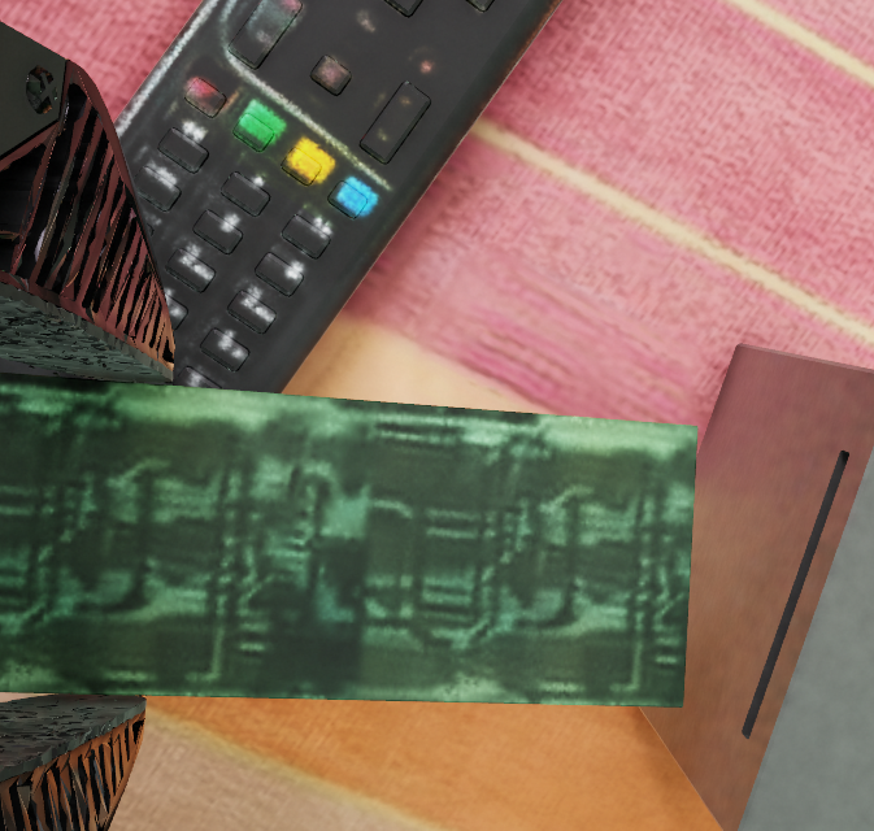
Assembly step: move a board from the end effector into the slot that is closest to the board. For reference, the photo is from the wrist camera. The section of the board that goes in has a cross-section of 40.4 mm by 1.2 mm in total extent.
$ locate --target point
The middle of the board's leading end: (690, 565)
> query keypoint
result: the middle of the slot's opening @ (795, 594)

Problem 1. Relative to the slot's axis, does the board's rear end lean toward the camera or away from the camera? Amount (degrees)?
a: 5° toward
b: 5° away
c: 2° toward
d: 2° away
c

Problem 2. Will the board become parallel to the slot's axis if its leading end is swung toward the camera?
Yes

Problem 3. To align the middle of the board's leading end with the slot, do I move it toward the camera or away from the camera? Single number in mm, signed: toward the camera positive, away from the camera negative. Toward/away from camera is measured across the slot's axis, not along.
6.4

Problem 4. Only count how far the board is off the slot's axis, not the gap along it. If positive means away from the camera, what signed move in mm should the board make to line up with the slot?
-6.4 mm

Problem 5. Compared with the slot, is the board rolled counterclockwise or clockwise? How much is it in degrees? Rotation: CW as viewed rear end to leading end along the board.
10° counterclockwise

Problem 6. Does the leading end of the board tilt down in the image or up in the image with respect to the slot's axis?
Up

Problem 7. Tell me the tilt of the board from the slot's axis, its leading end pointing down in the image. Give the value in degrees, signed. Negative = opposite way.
-14
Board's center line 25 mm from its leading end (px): (519, 557)
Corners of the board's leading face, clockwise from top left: (696, 426), (698, 425), (684, 707), (681, 706)
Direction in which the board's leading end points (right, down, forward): [0.96, 0.07, 0.27]
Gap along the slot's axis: 14.2 mm
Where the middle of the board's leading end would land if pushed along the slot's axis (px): (779, 593)
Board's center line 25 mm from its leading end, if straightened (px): (526, 513)
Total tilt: 14°
